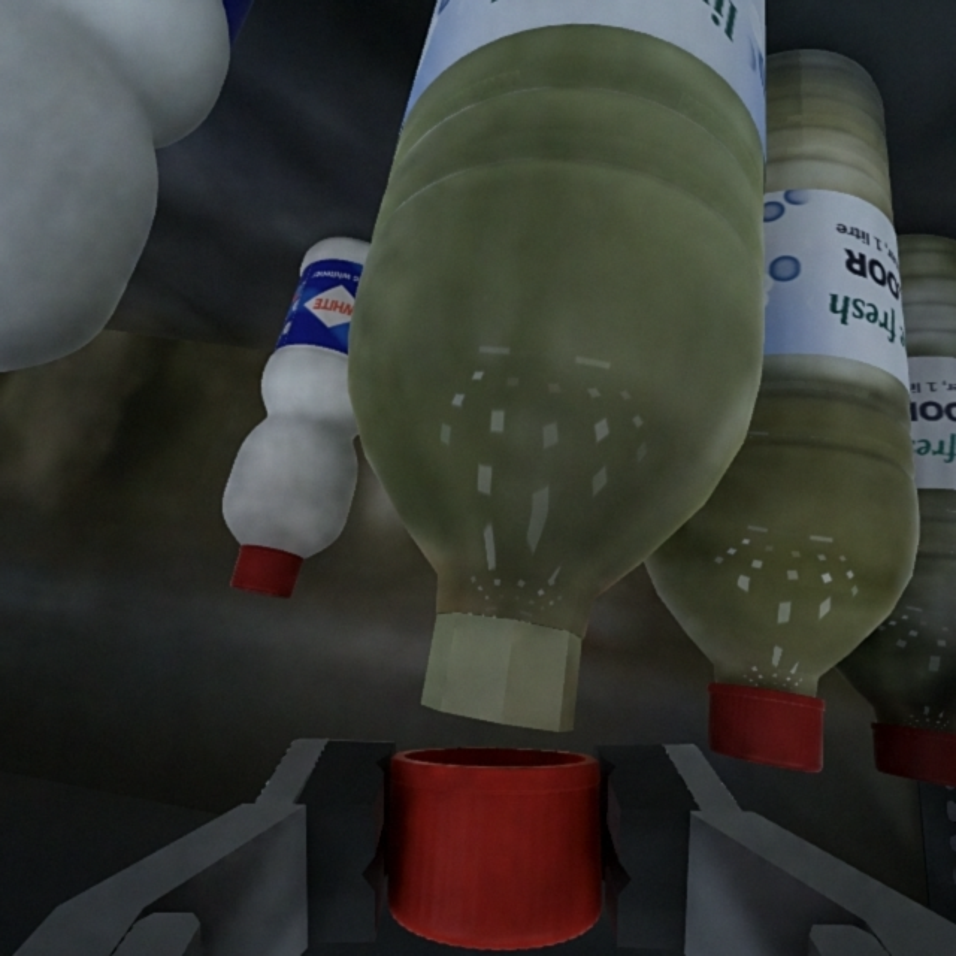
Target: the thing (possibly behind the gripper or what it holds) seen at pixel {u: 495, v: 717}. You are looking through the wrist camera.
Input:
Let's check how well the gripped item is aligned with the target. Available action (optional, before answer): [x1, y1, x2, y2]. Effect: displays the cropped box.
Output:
[330, 596, 690, 956]
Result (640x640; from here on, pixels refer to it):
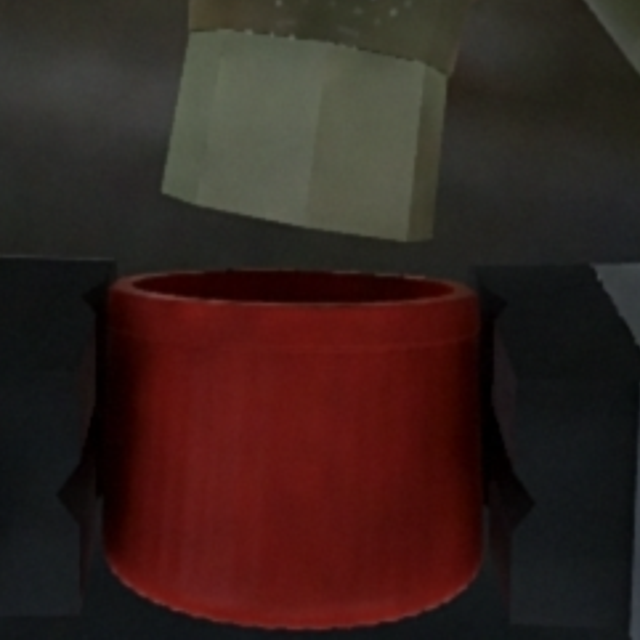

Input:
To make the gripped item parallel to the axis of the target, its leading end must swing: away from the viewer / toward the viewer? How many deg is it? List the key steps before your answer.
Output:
Leading end at x=292, y=284
10 mm back along its center line: x=292, y=423
If it were straight, that would be at x=273, y=420
The difference has a component of 0.6 px toward the viewer
At about 3.1 px/mm, that's 0.6 / 3.1 = 0.2 mm
Its rear end leans asin(0.2 / 10) = 1° that way, so its leading end points away from the viewer
Answer: toward, 1 deg

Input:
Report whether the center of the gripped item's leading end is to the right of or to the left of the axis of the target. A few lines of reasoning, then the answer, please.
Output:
Leading end at x=292, y=284, target at x=293, y=215
Gap along the axis ≈ 4.8 mm
Pushed straight on, it lands at x=300, y=223
Its miss has a component of 8.0 px to the right
Scale that way ≈ 11.25 px/mm
Offset = 8.0 / 11.25 = 0.7 mm
Answer: right

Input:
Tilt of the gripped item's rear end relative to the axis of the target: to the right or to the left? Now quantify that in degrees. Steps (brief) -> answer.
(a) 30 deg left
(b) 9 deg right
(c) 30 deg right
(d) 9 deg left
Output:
Leading end at x=292, y=284
10 mm back along its center line: x=292, y=423
If it were straight, that would be at x=273, y=420
The difference has a component of 19.0 px to the right
At about 12.57 px/mm, that's 19.0 / 12.57 = 1.5 mm
Its rear end leans asin(1.5 / 10) = 9° that way, so its leading end points to the left
Answer: b

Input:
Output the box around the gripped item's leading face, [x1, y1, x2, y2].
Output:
[105, 268, 481, 306]

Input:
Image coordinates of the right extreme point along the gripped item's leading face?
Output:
x=478, y=287

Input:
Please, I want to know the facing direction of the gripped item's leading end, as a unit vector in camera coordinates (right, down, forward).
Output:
[0.01, -0.93, 0.36]

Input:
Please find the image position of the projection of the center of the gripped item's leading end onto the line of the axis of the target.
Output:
x=285, y=271

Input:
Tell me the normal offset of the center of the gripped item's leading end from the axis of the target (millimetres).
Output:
9.0 mm
